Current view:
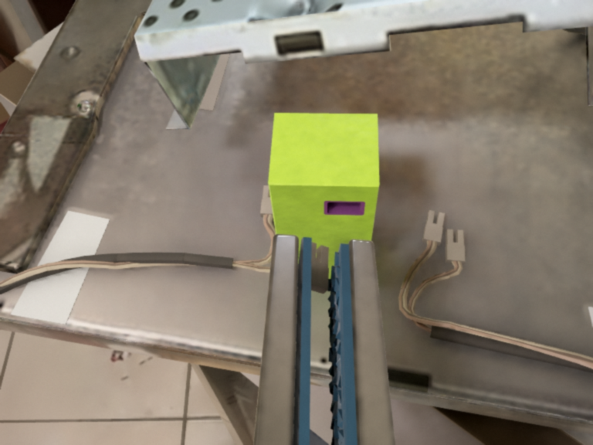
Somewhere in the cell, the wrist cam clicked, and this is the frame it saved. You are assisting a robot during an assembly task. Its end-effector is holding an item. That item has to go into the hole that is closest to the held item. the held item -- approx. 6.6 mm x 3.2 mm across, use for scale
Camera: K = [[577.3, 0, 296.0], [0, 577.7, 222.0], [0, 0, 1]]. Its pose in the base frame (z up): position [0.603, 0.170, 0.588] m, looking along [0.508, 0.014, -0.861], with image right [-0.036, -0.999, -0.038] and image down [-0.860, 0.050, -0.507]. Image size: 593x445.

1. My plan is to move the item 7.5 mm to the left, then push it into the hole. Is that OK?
Not yet. That move goes the wrong way. Swing the item's back end 5 deg further from the camera, pivoting on its leading end. Twist it 29 deg anticlockwise, as seen from its back end. Move the item 7.5 mm to the right. Then guide it straight in.

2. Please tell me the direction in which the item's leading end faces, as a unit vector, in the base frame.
[0.99, -0.09, -0.08]

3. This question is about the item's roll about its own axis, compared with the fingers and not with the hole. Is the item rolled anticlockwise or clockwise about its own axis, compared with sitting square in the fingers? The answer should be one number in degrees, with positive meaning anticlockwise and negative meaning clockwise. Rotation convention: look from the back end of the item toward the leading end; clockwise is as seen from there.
-21

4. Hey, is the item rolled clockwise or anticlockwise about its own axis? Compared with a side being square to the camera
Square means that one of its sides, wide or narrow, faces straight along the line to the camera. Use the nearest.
clockwise

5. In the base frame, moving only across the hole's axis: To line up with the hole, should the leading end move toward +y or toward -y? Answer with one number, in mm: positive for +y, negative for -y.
-7.4

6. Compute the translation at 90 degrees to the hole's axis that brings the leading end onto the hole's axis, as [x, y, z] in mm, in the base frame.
[-0.6, -7.4, 0.1]

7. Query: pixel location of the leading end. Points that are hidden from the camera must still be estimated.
[316, 246]

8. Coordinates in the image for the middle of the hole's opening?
[344, 208]

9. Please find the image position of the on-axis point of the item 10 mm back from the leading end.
[315, 278]

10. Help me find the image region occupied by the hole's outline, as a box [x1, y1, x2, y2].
[327, 202, 361, 214]

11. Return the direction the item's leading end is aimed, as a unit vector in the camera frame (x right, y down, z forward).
[0.06, -0.82, 0.58]

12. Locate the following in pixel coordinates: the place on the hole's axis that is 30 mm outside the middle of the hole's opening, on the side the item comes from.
[343, 306]

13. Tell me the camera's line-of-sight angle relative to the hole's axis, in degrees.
58 deg

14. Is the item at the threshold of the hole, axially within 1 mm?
no

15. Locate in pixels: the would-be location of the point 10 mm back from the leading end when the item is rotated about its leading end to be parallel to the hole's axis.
[315, 279]

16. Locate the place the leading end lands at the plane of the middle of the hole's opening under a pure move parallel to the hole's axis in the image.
[318, 207]

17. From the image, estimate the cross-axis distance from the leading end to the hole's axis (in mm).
7.5 mm
